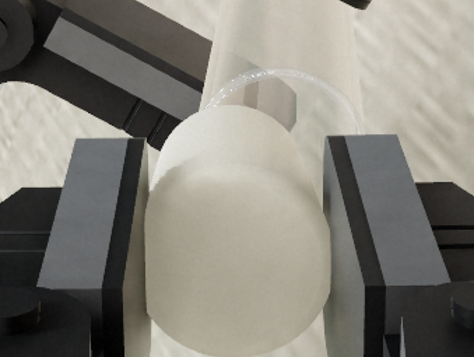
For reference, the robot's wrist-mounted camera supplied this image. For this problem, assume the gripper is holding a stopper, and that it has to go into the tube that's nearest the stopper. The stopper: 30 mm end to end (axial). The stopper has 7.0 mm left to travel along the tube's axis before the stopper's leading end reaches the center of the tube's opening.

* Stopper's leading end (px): x=229, y=173
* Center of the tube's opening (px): x=279, y=153
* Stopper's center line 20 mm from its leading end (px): x=232, y=232
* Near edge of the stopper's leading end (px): x=236, y=102
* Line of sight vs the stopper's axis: 17 degrees
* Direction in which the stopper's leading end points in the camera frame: [0.01, -0.22, 0.98]
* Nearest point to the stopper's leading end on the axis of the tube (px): x=278, y=173
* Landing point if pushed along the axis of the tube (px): x=232, y=152
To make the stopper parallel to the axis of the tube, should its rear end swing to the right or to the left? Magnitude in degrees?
3 degrees left
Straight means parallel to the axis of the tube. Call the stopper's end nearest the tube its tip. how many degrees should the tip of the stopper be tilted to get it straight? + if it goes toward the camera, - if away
+3°
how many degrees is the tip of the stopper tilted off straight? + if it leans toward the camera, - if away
-3°
